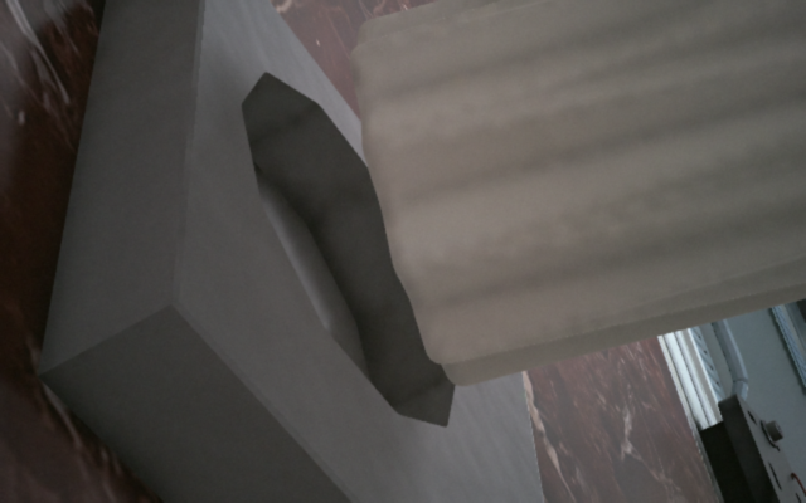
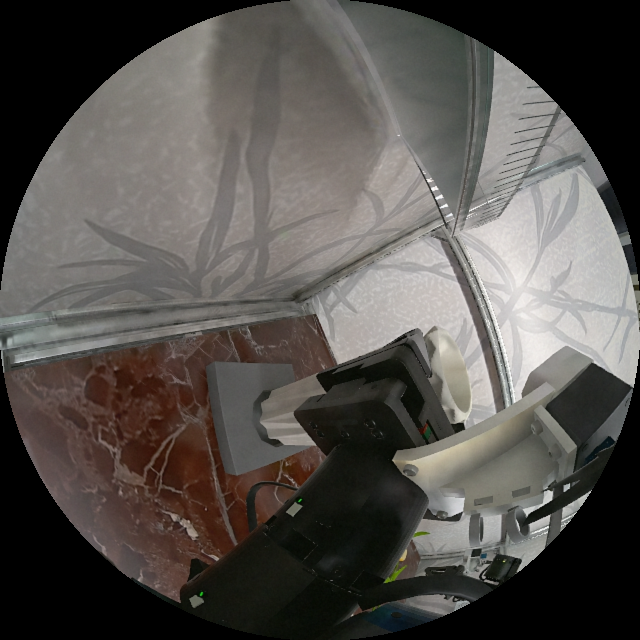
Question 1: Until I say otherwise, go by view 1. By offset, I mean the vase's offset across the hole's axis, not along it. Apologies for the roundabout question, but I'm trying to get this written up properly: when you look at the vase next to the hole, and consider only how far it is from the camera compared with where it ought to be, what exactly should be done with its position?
Move it farther from the camera
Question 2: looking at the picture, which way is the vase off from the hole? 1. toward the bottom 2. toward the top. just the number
2
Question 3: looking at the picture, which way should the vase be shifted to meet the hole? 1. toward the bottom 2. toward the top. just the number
1
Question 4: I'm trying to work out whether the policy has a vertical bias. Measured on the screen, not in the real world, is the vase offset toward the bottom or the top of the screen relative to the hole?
Top
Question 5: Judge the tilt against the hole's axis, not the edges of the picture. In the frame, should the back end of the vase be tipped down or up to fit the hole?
up
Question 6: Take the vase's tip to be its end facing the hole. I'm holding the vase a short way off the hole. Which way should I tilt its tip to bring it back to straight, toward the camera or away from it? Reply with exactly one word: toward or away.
away
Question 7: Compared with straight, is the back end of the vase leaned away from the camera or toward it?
Away from the camera
